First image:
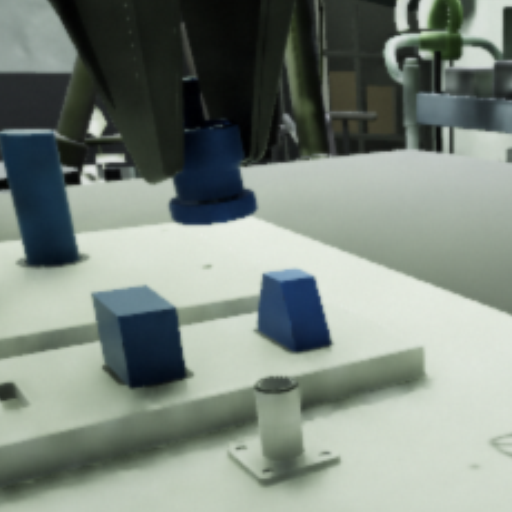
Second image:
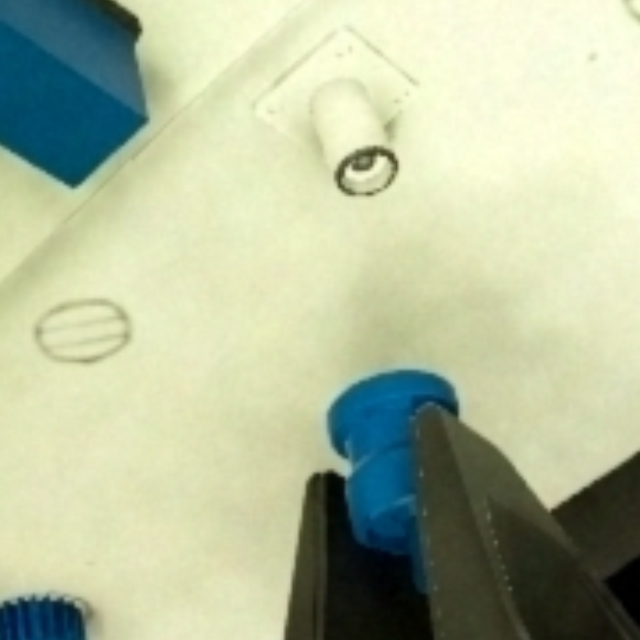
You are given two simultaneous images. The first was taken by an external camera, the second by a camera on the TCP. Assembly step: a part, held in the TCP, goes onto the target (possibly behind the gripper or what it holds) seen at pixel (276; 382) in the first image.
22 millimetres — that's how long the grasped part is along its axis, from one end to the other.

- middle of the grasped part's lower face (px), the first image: (215, 215)
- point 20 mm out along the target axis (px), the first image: (265, 282)
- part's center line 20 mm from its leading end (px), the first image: (188, 92)
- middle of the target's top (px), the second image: (368, 174)
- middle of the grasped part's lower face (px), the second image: (390, 405)
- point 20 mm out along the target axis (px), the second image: (414, 289)
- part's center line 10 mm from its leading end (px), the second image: (409, 484)
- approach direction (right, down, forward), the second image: [-0.29, -0.68, 0.67]
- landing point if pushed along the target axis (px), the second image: (317, 202)
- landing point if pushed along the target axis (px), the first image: (237, 388)
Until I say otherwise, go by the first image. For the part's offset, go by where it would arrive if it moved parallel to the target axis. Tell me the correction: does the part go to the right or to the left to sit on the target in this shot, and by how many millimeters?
To the right, 7 millimeters
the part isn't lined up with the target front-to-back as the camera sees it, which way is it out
forward, toward the camera
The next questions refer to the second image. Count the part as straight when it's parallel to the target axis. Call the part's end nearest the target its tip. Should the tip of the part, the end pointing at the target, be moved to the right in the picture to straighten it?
No
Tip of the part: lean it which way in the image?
Left
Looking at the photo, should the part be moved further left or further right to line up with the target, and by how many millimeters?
Further right, 7 mm
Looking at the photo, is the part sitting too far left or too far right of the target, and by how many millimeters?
Too far left, 7 mm
